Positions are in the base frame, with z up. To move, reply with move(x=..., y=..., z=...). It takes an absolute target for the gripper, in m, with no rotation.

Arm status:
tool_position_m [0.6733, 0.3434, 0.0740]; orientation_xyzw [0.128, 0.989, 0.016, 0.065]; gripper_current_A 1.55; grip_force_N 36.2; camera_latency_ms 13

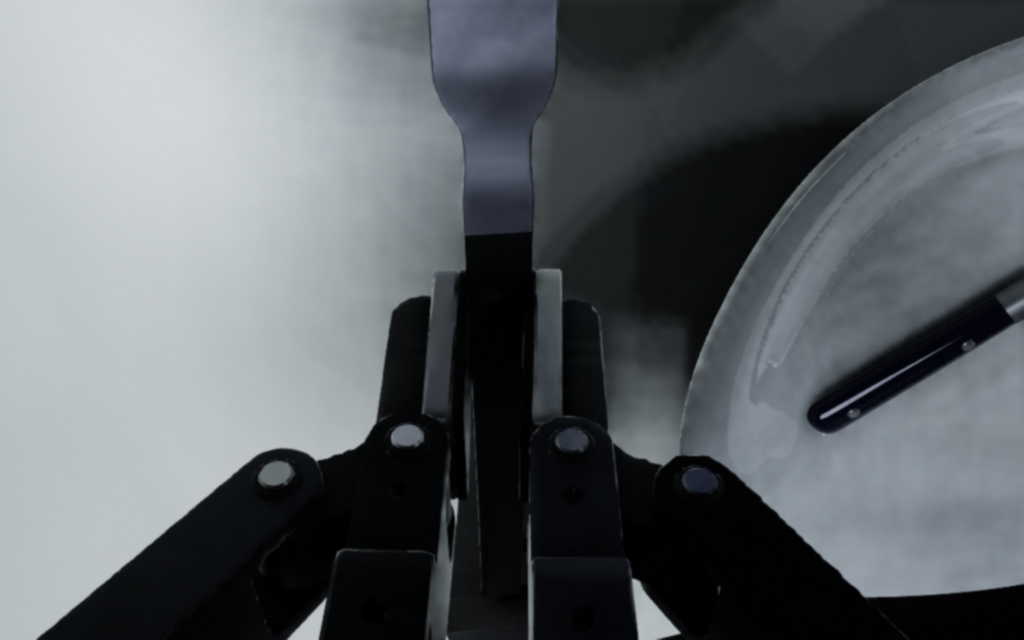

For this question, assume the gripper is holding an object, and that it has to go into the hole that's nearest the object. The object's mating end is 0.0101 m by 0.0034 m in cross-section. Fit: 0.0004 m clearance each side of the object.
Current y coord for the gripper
0.3434
